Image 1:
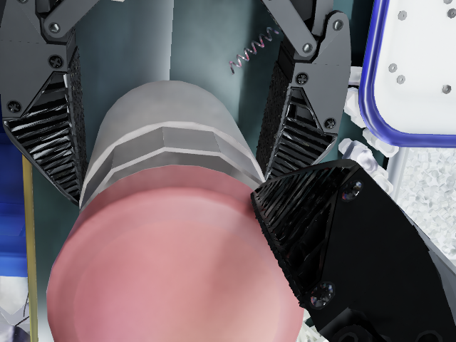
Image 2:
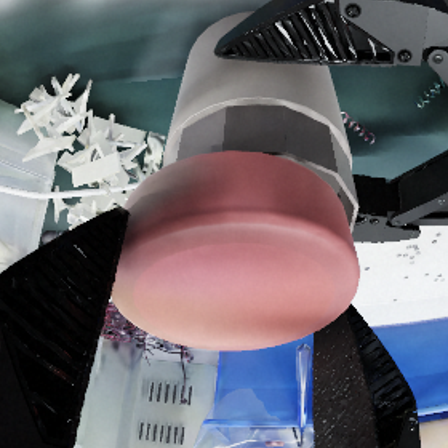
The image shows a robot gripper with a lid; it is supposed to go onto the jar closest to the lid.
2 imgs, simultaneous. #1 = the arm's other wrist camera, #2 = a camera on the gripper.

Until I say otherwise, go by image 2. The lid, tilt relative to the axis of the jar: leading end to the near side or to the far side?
Far side
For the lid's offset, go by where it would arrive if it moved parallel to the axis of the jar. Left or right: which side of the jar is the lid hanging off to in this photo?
left
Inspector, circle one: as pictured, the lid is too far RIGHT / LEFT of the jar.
Left
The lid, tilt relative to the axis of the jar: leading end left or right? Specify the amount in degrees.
Left, 4°
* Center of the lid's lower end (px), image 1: [179, 271]
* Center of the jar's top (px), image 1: [180, 242]
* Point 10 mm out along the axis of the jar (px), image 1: [181, 257]
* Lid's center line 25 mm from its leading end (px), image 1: [178, 311]
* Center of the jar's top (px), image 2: [257, 225]
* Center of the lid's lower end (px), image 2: [232, 238]
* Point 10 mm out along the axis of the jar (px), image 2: [256, 248]
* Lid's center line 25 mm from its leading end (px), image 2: [234, 299]
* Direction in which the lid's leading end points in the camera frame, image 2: [-0.01, -0.63, 0.77]
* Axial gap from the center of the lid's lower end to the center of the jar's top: 5 mm
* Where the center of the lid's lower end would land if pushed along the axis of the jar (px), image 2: [233, 226]
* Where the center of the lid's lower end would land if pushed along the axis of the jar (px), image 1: [178, 263]
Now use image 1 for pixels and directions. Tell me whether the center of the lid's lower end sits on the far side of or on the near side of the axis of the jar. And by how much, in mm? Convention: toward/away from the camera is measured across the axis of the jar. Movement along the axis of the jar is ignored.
Far side, 8 mm
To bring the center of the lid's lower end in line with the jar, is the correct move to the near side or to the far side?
Near side
